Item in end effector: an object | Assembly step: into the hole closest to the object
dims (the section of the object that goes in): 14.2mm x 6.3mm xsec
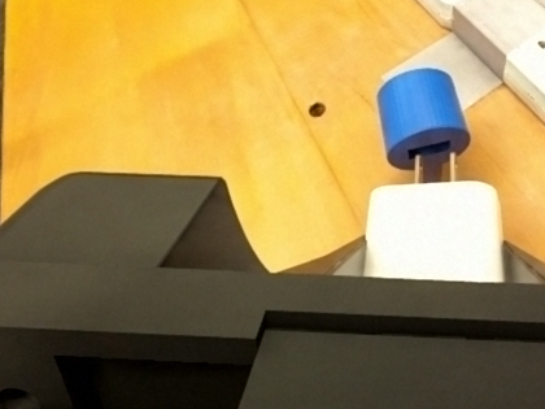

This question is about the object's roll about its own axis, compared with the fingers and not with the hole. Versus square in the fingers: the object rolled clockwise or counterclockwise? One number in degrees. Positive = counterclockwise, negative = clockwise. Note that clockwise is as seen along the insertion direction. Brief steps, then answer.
Across its leading end, its midline runs from [417, 156] to [455, 153]
Square in the fingers, that would run from [417, 154] to [456, 155]
So it's rolled about 13° counterclockwise
Answer: 13
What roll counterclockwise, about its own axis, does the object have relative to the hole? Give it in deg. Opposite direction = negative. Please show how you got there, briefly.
Across its leading end, its midline runs from [417, 156] to [455, 153]
Matched to the hole, that would run from [417, 154] to [456, 155]
So it's rolled about 11° counterclockwise
Answer: 11
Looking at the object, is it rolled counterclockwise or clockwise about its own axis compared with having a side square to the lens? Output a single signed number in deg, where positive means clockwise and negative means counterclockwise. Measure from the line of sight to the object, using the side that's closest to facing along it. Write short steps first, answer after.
Across its leading end, its midline runs from [417, 156] to [455, 153]
Square to the camera, that would run from [417, 154] to [456, 155]
So it's rolled about 12° counterclockwise
Answer: -12
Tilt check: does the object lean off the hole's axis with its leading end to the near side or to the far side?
far side
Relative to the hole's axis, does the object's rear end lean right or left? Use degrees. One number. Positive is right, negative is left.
-15
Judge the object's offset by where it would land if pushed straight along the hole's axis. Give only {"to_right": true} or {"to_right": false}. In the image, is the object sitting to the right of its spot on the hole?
{"to_right": true}
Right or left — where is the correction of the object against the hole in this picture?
Left
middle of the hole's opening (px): [429, 150]
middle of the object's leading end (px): [436, 155]
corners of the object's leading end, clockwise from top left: [415, 152], [454, 149], [457, 157], [419, 160]
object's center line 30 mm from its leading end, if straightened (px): [459, 246]
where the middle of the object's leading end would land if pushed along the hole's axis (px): [435, 149]
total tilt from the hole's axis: 15°
